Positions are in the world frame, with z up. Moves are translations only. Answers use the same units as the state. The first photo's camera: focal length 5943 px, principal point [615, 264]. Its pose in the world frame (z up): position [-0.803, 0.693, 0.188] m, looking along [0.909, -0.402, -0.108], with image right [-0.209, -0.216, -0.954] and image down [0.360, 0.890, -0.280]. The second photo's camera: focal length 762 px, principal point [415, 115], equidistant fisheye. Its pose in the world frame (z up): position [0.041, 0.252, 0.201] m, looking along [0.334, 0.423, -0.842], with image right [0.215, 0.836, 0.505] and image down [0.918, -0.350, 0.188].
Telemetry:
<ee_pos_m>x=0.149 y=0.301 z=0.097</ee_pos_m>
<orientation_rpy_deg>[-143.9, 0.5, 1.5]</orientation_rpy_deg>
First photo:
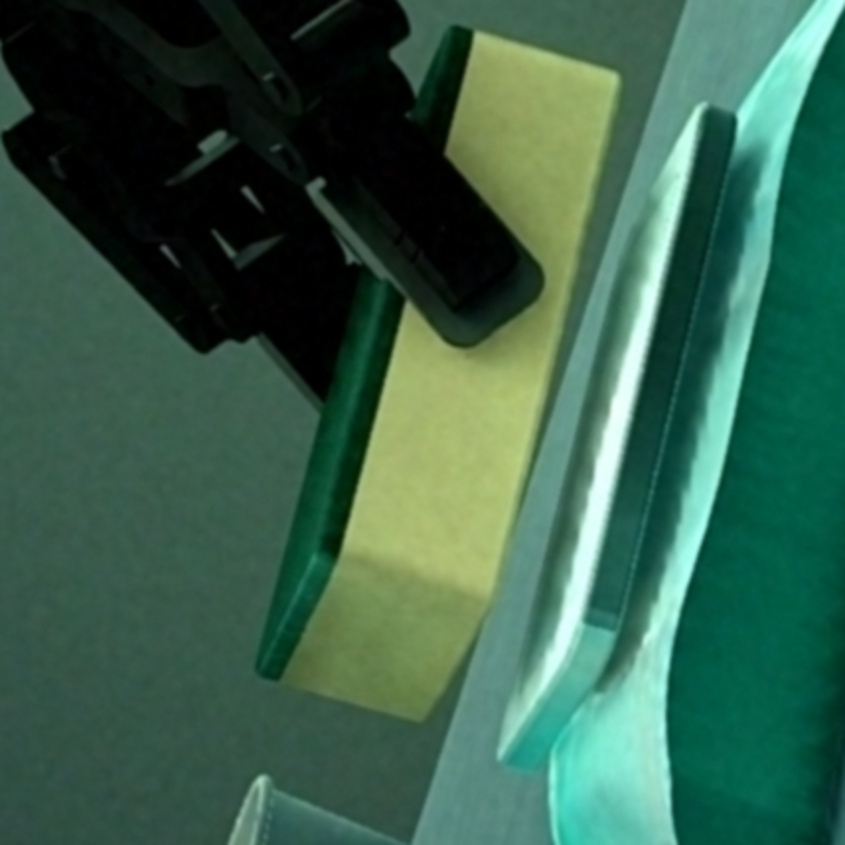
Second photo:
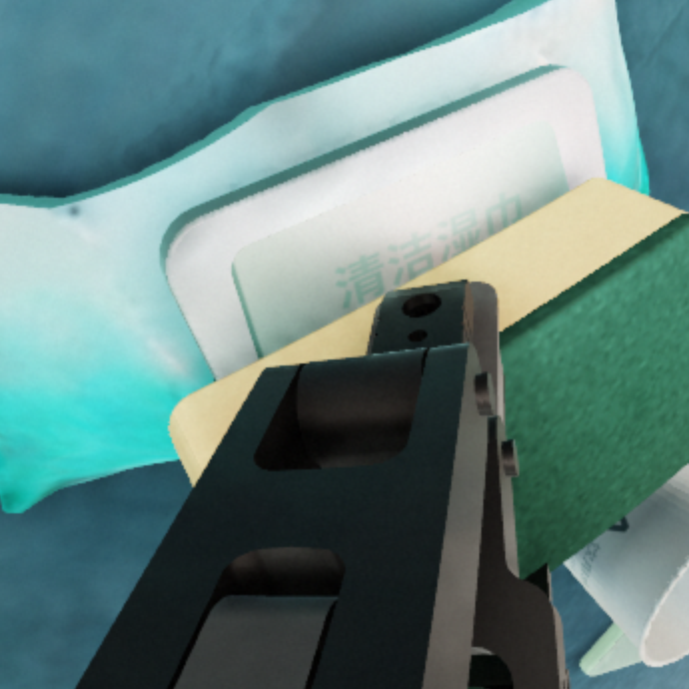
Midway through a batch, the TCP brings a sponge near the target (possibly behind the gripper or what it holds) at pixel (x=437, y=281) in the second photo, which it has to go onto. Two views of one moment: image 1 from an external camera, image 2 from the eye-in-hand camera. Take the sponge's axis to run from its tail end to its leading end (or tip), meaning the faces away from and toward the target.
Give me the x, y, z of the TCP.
x=0.149 y=0.301 z=0.097
